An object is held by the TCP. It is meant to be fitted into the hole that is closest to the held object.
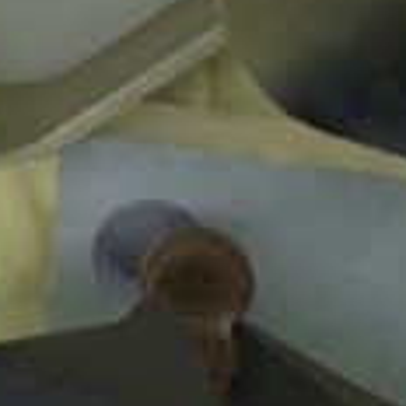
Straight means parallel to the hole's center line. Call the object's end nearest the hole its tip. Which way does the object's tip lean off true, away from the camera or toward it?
Toward

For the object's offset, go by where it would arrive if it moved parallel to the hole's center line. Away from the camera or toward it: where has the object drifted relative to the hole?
Toward it

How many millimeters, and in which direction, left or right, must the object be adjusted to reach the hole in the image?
6.8 mm, left

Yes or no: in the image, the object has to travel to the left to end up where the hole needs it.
Yes
